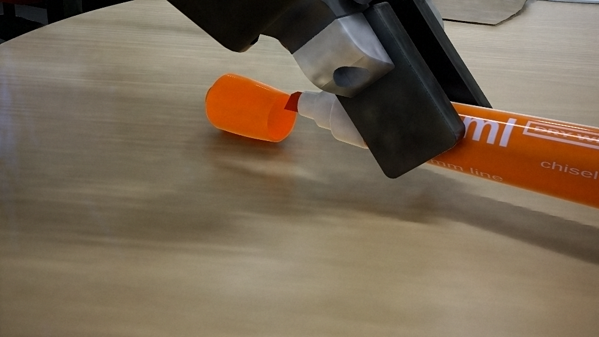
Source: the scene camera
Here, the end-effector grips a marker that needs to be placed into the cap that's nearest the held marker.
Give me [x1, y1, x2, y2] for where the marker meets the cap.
[210, 20, 360, 170]
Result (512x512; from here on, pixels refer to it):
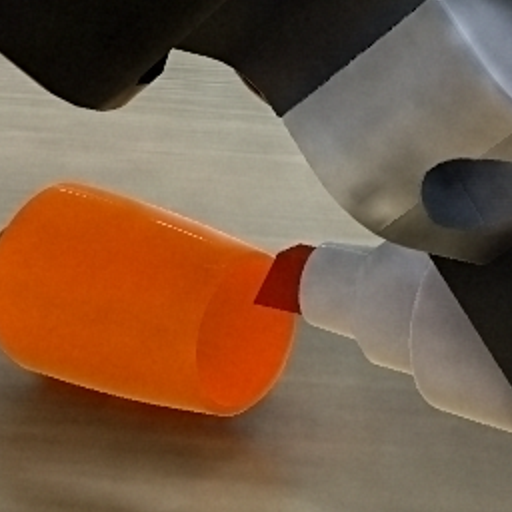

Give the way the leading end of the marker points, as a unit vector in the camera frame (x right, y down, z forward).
[-0.83, -0.24, 0.50]

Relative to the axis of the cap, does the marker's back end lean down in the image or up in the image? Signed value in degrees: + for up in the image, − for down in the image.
3

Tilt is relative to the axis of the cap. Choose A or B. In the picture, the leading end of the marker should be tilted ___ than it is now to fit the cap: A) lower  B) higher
B

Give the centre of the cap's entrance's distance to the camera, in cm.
18.5 cm

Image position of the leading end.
[264, 282]

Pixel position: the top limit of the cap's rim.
[265, 264]

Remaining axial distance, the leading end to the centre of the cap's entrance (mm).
1.9 mm

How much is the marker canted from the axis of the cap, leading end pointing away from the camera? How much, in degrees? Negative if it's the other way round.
-4

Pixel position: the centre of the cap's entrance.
[244, 334]

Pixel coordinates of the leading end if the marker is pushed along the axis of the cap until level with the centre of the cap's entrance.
[247, 277]

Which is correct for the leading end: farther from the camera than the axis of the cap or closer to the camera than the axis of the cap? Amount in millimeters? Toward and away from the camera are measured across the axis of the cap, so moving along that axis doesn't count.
closer, 1.9 mm

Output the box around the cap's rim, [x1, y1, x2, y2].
[196, 263, 290, 405]

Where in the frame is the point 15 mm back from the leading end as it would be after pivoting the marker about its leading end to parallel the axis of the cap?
[404, 321]
